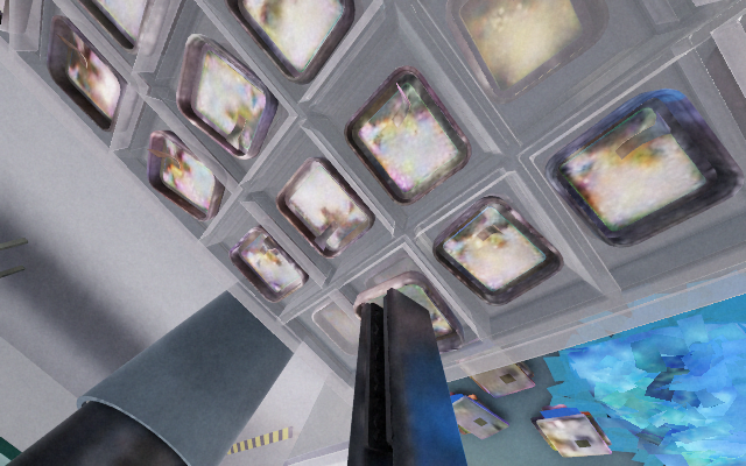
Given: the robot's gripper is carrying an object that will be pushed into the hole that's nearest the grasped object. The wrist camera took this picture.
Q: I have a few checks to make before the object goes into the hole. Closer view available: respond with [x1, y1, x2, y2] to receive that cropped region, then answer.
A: [290, 100, 600, 410]
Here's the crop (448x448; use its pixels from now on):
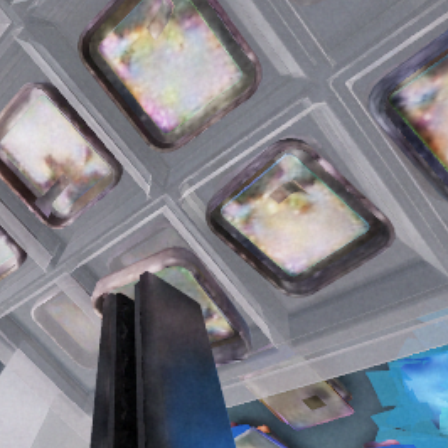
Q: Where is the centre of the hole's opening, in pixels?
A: (165, 311)
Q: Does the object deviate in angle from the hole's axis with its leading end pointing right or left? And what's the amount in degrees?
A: 5° left
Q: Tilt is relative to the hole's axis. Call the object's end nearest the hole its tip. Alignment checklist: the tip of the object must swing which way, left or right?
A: right
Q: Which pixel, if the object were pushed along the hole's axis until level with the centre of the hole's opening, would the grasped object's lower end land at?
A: (173, 295)
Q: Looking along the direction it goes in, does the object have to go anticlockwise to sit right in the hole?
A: Yes
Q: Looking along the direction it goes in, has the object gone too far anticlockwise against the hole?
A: No
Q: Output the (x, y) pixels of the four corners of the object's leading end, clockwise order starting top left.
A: (89, 280), (186, 237), (256, 332), (160, 359)
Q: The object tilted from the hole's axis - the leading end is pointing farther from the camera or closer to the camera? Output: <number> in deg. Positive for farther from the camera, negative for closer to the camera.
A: -5
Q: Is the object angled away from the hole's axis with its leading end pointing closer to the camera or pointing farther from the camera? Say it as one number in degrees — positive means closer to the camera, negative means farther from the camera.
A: +5
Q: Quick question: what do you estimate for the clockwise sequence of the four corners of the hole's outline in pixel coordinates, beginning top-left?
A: (63, 276), (162, 211), (278, 350), (167, 388)
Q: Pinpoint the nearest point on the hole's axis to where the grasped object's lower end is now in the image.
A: (163, 321)
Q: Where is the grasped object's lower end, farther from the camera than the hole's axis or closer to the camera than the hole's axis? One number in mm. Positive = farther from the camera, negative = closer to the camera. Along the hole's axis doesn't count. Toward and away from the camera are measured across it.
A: -7.9
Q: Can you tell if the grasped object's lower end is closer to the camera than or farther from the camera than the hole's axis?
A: closer
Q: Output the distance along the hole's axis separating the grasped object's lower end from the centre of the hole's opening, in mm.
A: 5.4
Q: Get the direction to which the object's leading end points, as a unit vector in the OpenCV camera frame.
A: [0.19, -0.48, 0.86]
